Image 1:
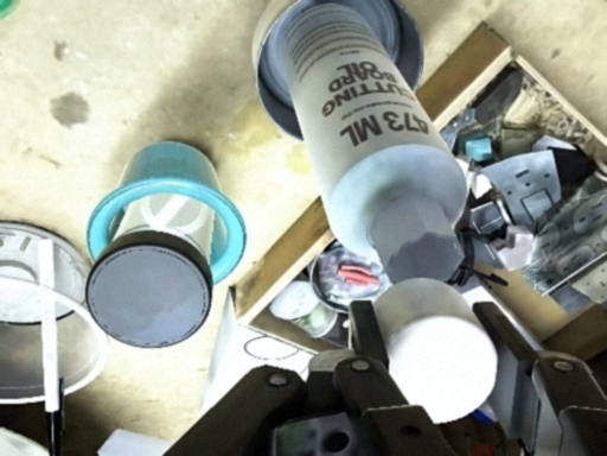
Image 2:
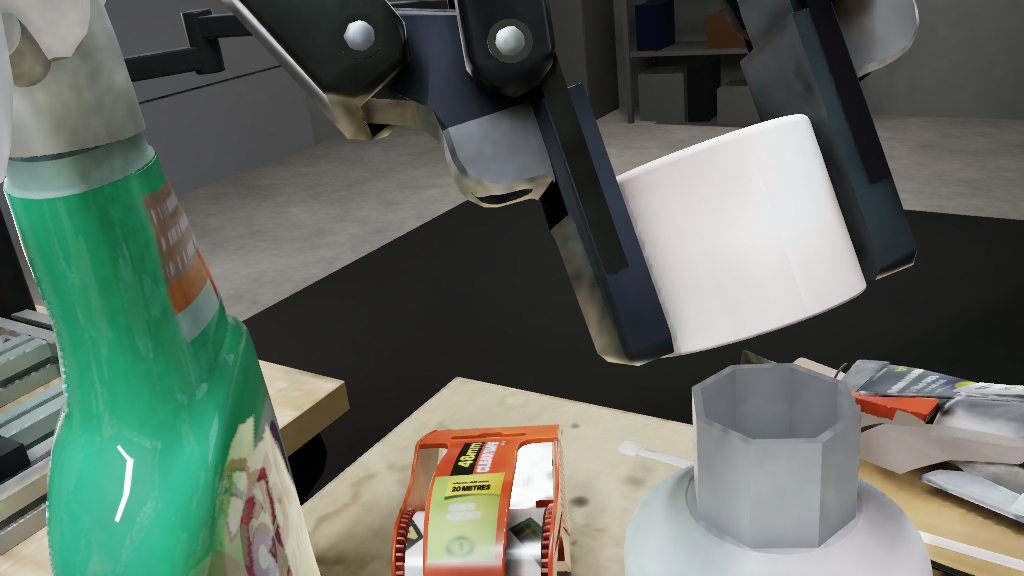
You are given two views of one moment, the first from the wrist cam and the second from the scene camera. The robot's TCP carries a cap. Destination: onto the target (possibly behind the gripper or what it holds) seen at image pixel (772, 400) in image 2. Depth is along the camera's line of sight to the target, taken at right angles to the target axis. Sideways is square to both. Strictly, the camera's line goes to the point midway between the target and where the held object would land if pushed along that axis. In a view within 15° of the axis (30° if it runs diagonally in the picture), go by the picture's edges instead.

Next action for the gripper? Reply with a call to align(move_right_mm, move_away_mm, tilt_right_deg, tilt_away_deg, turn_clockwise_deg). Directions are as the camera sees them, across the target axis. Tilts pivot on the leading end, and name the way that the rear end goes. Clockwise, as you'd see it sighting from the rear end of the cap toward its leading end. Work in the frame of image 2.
align(3.0, 9.9, 18, -18, 0)
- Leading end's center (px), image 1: (418, 326)
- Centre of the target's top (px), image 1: (424, 263)
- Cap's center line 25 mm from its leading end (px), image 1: (437, 370)
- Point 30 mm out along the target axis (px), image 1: (458, 337)
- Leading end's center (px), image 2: (752, 321)
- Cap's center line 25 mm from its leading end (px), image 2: (696, 158)
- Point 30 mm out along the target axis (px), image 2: (773, 226)
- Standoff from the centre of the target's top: 19.0 mm
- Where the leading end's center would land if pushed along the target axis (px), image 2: (752, 433)
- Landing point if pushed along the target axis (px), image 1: (400, 282)
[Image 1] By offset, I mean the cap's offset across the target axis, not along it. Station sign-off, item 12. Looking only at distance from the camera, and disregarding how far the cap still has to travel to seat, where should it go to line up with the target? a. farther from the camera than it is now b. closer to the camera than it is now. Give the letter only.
b
